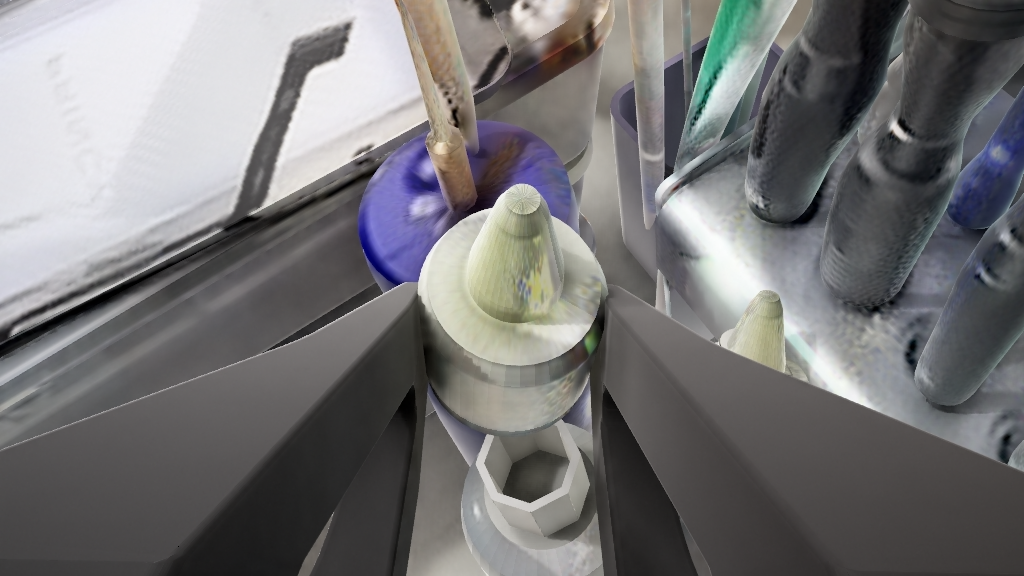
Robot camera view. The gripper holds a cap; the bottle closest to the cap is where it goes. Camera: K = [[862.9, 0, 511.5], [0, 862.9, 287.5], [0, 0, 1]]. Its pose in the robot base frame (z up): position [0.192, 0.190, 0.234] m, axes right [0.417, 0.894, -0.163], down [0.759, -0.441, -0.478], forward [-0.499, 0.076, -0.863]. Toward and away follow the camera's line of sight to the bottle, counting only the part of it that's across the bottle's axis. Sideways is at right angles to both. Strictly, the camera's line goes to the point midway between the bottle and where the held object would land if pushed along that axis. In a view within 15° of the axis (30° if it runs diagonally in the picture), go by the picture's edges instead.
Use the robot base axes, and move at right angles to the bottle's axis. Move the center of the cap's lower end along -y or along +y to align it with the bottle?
-y
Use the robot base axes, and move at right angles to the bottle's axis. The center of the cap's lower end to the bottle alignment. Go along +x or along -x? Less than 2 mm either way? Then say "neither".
neither
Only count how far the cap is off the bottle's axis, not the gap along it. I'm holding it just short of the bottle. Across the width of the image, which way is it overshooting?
To the right.
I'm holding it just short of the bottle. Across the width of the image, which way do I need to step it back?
To the left.
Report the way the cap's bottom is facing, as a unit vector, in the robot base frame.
[-0.09, -0.17, -0.98]
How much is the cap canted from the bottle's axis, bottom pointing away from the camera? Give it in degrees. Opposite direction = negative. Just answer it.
5
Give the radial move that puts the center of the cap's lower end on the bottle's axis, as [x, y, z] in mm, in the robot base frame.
[1.1, -3.3, 0.0]
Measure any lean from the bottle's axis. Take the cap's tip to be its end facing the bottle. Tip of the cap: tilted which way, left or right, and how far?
10° to the left
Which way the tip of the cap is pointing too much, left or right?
It points too much to the left.
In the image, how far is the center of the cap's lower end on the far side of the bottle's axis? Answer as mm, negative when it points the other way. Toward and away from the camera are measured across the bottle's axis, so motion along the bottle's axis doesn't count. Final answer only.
1.2
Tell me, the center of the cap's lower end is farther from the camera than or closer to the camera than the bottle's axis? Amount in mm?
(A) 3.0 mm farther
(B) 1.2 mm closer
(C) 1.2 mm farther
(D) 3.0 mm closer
C
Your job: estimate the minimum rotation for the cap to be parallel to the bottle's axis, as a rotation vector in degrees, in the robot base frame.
[10, -5, 0]
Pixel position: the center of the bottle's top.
[527, 459]
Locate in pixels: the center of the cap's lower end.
[505, 357]
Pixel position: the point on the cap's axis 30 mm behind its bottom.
[512, 243]
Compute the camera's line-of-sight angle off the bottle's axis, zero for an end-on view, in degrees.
20 deg
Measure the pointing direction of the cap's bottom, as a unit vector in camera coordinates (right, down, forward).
[-0.03, 0.47, 0.88]
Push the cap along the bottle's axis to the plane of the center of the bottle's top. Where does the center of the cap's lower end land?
[542, 445]
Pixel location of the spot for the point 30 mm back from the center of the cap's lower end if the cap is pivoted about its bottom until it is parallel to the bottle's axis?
[458, 242]
